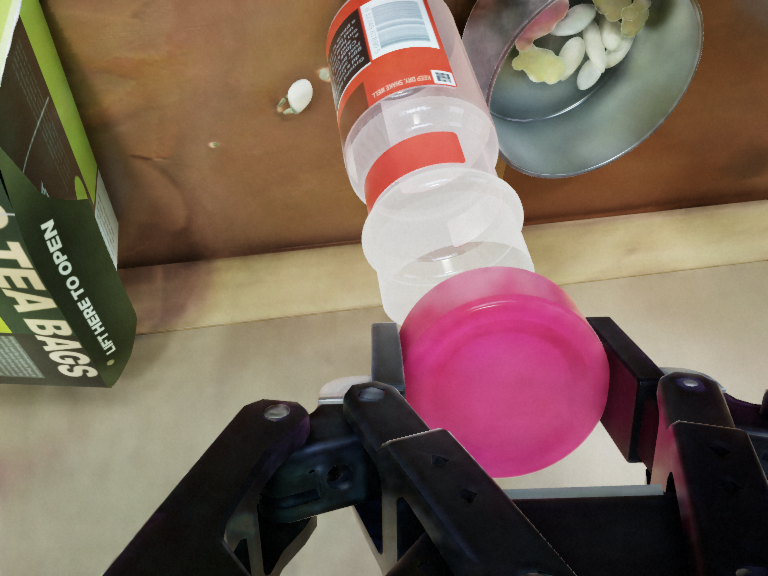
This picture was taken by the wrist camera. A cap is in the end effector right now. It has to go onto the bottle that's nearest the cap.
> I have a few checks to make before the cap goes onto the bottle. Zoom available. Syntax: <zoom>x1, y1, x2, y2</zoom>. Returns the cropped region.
<zoom>260, 70, 710, 520</zoom>
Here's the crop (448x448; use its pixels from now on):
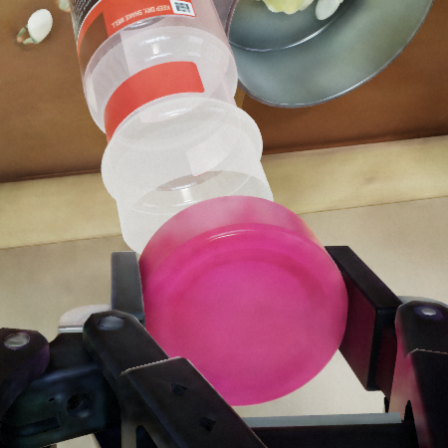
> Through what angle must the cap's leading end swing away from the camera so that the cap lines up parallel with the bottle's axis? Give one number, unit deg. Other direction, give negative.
-34.1
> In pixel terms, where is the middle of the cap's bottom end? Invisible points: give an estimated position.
(230, 285)
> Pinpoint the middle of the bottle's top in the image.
(184, 171)
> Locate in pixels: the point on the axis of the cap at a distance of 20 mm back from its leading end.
(244, 324)
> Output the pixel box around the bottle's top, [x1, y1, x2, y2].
[107, 116, 261, 216]
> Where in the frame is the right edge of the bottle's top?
(261, 149)
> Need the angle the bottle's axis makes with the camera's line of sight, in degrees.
52.9°
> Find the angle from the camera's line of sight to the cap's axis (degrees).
30.2°
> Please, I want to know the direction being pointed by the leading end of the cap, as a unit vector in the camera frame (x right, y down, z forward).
[-0.01, -0.37, 0.93]
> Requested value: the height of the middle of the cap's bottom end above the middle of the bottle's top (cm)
4.11 cm
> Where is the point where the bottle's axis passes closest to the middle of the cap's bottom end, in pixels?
(216, 287)
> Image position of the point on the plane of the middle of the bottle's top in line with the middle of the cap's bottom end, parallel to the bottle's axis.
(196, 170)
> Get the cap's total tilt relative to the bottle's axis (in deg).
34.1°
